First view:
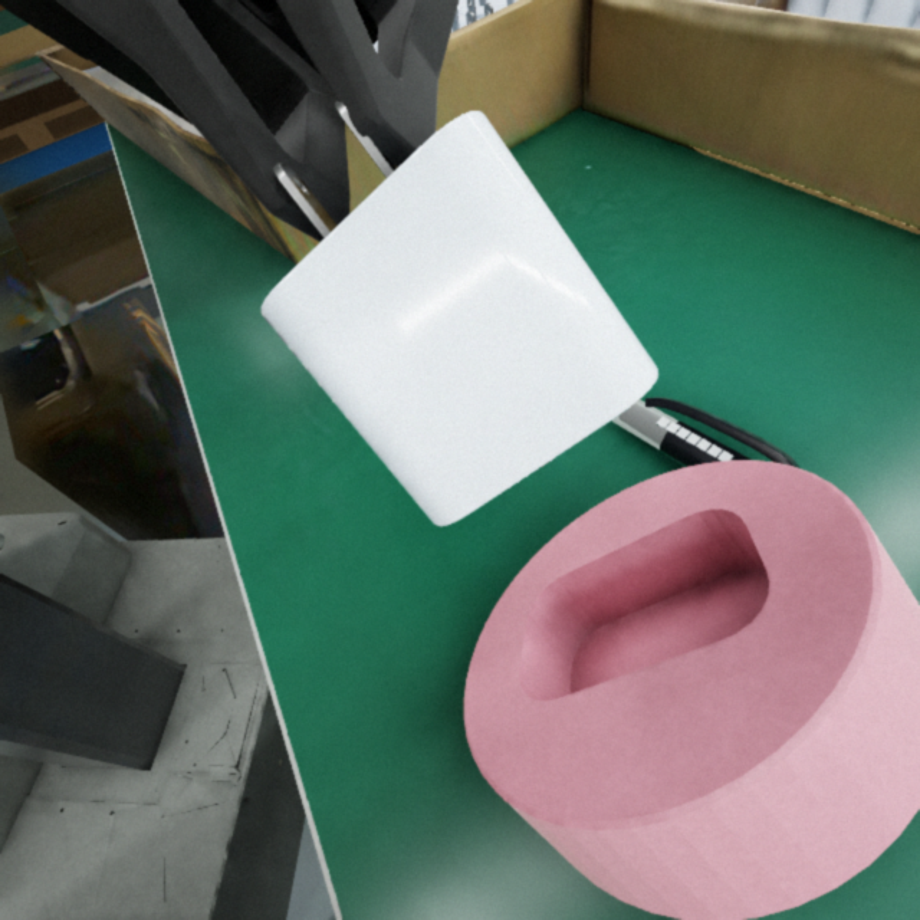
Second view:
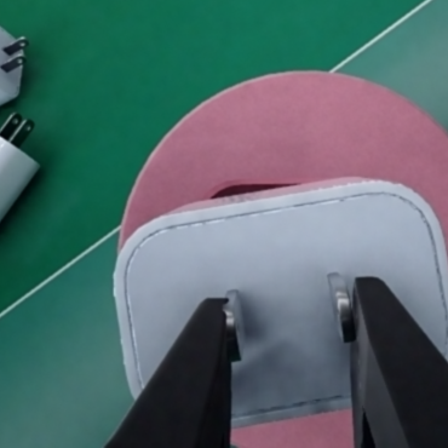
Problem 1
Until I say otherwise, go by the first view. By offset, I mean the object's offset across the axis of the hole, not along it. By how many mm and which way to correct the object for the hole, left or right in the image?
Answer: 5.5 mm left

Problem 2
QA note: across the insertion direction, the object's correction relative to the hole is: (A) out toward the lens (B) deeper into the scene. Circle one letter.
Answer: B

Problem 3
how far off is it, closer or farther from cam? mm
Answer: closer, 0.7 mm

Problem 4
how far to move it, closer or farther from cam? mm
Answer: farther, 0.7 mm

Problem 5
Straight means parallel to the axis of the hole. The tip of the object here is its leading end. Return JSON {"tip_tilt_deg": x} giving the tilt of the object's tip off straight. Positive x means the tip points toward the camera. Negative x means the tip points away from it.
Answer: {"tip_tilt_deg": 4}

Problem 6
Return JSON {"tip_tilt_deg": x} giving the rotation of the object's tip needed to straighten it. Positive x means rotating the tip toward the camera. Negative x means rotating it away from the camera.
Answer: {"tip_tilt_deg": -4}

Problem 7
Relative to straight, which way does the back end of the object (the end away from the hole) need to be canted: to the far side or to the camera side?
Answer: Camera side
